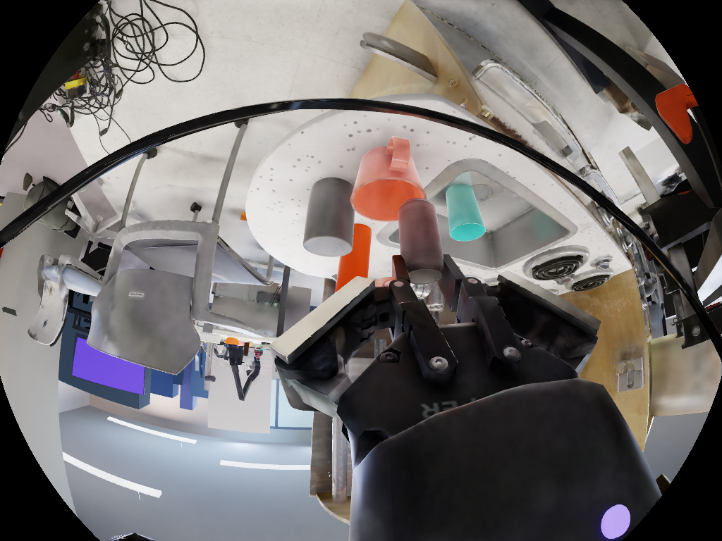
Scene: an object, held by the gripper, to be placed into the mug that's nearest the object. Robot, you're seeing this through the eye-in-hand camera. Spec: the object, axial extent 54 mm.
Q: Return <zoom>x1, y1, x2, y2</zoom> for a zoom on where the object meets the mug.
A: <zoom>300, 90, 520, 310</zoom>
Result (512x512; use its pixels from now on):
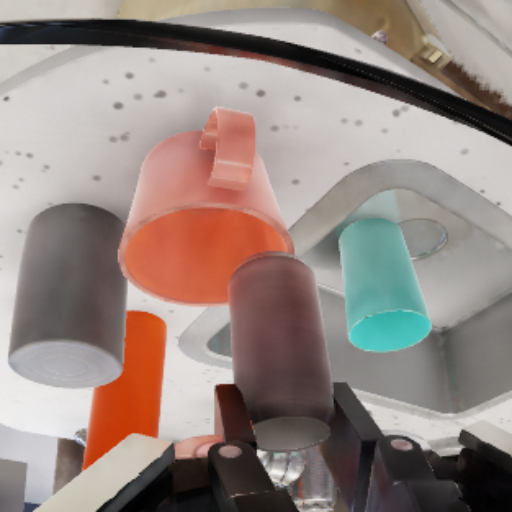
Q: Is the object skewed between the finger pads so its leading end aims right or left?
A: Right
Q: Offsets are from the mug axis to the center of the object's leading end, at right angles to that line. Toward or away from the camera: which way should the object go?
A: Away from the camera
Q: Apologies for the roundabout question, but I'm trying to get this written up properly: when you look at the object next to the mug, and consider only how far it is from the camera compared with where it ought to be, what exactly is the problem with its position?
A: It's too close to the camera
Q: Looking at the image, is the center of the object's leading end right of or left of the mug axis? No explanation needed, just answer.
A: Right
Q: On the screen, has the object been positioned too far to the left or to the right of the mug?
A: It has been positioned too far to the right.
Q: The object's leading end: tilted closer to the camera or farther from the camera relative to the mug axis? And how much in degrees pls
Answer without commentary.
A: Farther, 5°
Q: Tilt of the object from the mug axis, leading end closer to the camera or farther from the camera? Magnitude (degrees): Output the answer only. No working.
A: Farther, 5°
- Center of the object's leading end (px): (271, 276)
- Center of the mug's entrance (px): (206, 261)
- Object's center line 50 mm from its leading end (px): (286, 421)
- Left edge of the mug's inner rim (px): (126, 267)
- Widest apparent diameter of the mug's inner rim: 162 px
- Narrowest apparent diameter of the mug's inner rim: 96 px
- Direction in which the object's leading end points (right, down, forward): [0.03, -0.90, 0.44]
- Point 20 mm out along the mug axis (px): (208, 313)
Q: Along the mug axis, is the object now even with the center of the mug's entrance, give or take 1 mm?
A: No
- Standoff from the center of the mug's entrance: 11.1 mm
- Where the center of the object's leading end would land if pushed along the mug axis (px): (268, 247)
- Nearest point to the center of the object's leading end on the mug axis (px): (207, 289)
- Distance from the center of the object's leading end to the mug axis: 21.1 mm
